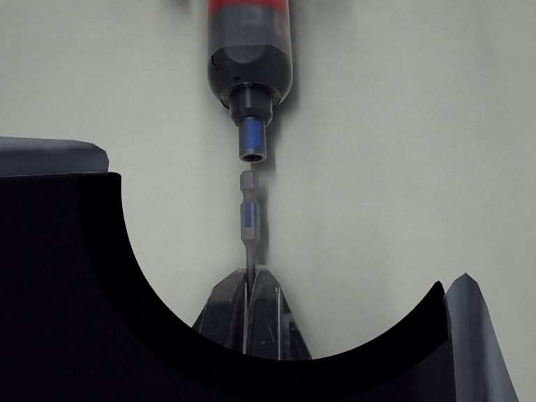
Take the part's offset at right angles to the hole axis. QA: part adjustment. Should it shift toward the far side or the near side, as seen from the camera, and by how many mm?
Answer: Near side, 1.8 mm
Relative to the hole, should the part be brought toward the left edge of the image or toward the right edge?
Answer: It should be brought toward the right edge.
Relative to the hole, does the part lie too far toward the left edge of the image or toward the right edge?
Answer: It lies too far toward the left edge.
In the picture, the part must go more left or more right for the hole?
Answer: More right
